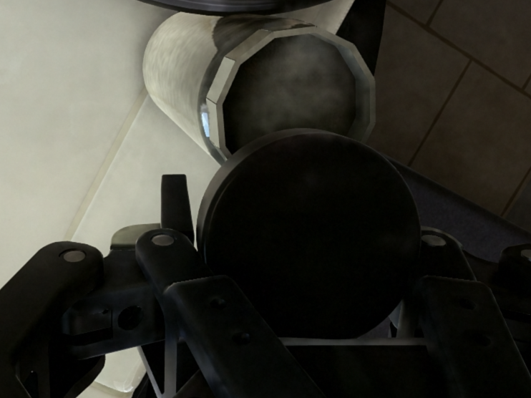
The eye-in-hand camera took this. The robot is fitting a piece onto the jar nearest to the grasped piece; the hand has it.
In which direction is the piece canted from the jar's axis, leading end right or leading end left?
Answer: right
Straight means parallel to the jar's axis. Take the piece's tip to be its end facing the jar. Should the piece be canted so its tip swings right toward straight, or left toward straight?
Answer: Left
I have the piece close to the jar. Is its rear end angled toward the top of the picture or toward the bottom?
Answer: Top
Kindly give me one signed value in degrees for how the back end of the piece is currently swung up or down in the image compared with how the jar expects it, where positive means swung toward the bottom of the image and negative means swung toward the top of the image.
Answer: -7°
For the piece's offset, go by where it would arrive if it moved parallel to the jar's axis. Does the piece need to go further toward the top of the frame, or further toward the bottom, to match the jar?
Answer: Further toward the top
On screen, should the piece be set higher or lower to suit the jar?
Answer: higher
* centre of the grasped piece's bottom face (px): (298, 230)
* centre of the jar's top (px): (298, 113)
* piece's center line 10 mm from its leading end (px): (312, 244)
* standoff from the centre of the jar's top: 9.6 mm
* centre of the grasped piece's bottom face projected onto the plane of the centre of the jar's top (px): (280, 214)
